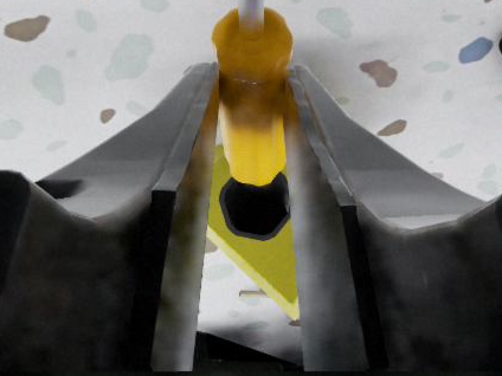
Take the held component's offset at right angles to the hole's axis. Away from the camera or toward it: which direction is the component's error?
Away from the camera.

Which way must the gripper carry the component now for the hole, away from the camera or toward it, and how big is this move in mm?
Toward the camera, 3.0 mm.

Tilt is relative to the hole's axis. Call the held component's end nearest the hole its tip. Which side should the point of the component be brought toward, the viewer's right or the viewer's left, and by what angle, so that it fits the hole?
The viewer's right, 4°

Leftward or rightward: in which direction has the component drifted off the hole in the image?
Rightward

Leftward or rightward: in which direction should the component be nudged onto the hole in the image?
Leftward

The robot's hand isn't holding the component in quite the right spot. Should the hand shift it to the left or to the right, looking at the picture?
It should shift it to the left.

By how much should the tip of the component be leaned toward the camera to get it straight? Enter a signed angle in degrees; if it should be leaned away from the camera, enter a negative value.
-3°
